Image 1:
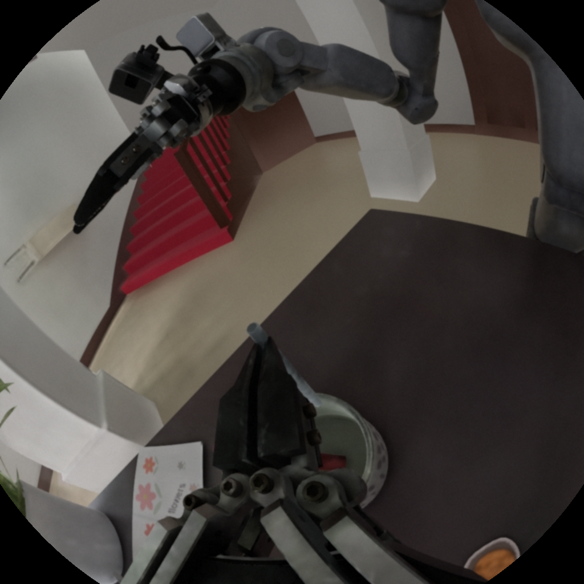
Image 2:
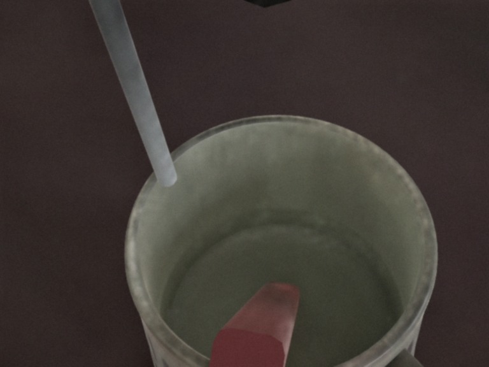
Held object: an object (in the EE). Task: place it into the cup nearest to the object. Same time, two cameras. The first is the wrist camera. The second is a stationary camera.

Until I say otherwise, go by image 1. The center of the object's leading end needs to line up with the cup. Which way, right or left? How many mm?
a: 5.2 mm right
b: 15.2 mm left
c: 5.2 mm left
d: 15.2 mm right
b
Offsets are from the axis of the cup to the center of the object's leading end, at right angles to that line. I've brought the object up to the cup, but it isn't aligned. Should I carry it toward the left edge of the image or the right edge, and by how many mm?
The left edge, 15.2 mm
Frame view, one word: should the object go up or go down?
down
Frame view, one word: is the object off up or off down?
up
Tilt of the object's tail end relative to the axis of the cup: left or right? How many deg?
Left, 1°
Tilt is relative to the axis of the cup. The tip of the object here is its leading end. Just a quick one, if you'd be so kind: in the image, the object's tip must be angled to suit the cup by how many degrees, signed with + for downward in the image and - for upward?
-2°
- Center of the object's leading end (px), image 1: [318, 403]
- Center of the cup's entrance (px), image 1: [301, 455]
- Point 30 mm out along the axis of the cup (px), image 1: [282, 449]
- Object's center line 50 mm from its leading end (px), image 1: [290, 371]
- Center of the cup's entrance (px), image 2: [278, 229]
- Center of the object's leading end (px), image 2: [168, 179]
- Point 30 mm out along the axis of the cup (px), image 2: [277, 173]
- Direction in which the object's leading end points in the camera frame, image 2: [0.09, 0.56, 0.82]
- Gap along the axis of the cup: 4.4 mm
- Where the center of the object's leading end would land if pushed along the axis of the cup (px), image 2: [170, 187]
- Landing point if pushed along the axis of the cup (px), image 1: [320, 405]
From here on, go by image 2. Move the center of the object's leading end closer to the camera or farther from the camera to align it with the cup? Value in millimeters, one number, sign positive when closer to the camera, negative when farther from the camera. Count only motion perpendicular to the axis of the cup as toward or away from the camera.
22.9
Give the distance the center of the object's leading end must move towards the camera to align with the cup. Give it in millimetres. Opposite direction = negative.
22.9
